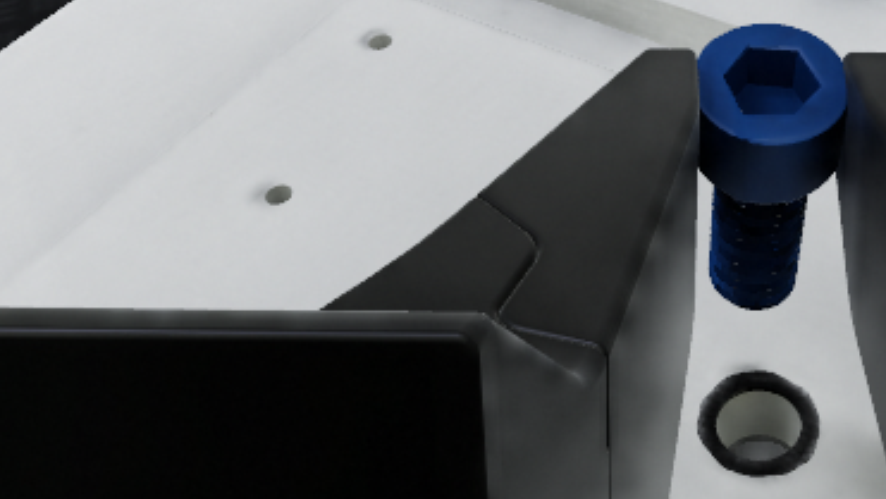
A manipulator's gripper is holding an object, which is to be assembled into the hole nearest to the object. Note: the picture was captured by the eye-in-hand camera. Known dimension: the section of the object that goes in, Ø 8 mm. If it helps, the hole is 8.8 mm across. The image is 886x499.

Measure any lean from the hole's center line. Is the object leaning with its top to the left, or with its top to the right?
Top to the right
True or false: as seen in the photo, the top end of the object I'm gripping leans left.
False
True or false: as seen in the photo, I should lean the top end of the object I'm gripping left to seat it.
True
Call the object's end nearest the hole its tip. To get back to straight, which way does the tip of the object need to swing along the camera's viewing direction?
Toward the camera
